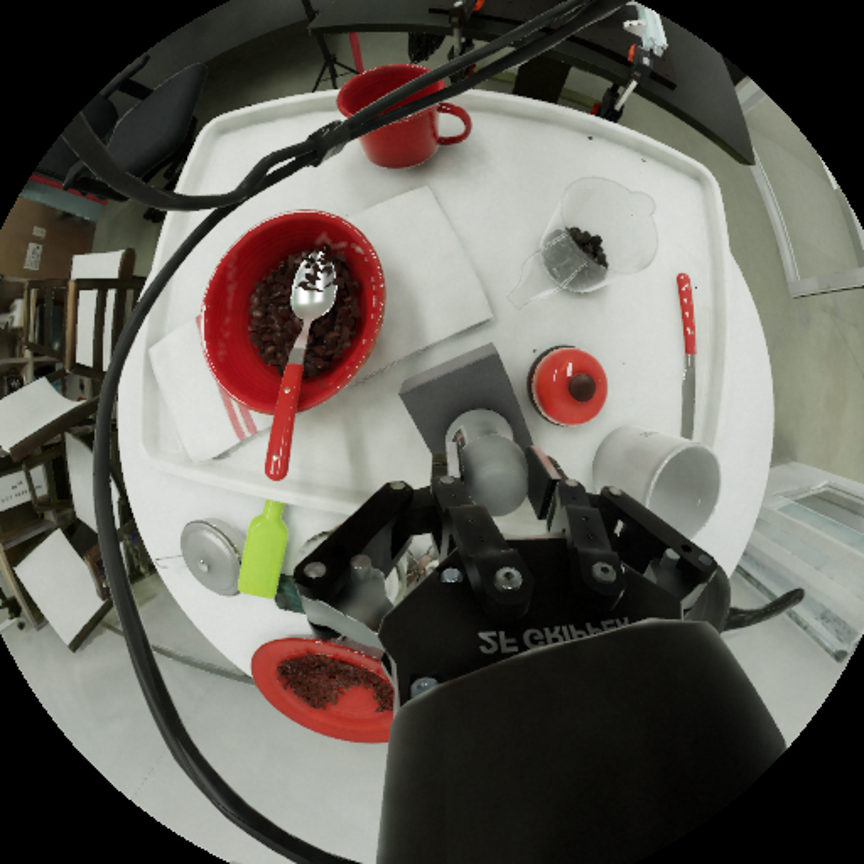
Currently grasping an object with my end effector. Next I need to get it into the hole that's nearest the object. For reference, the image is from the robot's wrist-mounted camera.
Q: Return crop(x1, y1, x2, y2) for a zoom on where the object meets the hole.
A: crop(370, 360, 600, 590)
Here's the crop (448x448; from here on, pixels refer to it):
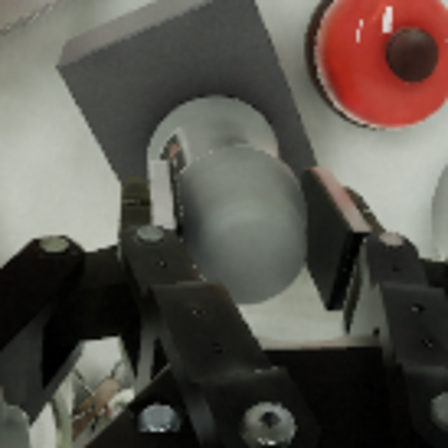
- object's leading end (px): (212, 159)
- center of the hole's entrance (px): (213, 155)
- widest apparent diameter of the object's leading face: 131 px
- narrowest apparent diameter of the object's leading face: 122 px
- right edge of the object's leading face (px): (276, 147)
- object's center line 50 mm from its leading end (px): (237, 223)
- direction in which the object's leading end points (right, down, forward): [0.00, -0.31, 0.95]
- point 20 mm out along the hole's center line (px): (218, 185)
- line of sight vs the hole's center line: 29°
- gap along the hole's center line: 6.5 mm
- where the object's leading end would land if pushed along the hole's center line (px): (211, 150)
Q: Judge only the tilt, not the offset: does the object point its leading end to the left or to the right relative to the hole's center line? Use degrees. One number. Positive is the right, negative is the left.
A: -4
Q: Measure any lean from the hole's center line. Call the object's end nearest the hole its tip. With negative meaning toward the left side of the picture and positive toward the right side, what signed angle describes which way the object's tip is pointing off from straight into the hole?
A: -4°
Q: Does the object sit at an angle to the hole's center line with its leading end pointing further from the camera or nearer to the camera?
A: further
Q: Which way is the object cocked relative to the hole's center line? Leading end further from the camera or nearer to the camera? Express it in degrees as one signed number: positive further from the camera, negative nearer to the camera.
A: 9
